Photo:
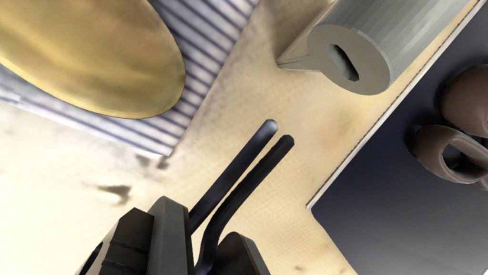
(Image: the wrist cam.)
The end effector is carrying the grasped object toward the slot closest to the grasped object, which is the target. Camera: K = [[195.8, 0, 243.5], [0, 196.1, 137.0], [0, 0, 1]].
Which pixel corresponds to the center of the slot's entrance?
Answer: (343, 63)
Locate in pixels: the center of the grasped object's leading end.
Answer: (283, 129)
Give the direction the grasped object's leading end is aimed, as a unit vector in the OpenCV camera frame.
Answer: [0.66, -0.75, 0.02]
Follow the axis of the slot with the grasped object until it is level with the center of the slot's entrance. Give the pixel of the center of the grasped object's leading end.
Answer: (346, 60)
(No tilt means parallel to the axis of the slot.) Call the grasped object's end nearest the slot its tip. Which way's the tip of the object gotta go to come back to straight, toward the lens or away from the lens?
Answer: Toward
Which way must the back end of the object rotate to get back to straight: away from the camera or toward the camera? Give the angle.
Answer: Away from the camera, 4°
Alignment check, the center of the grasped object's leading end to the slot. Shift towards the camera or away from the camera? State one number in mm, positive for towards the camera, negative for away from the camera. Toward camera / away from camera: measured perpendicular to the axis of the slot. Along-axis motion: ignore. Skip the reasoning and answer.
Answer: -2.3
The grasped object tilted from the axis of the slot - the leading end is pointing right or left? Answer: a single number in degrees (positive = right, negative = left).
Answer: -1
